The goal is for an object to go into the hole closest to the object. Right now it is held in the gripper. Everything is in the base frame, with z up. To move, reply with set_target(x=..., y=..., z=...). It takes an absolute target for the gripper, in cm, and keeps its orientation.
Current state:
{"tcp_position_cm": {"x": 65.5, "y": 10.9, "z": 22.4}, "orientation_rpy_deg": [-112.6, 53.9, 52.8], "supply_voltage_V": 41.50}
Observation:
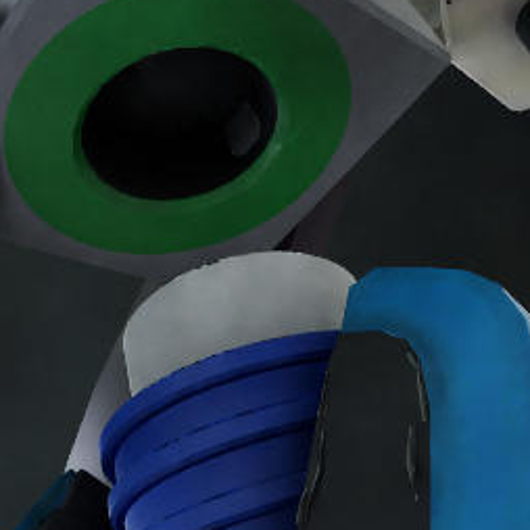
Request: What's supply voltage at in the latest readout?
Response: 41.50 V
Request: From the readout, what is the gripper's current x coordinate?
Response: 65.5 cm
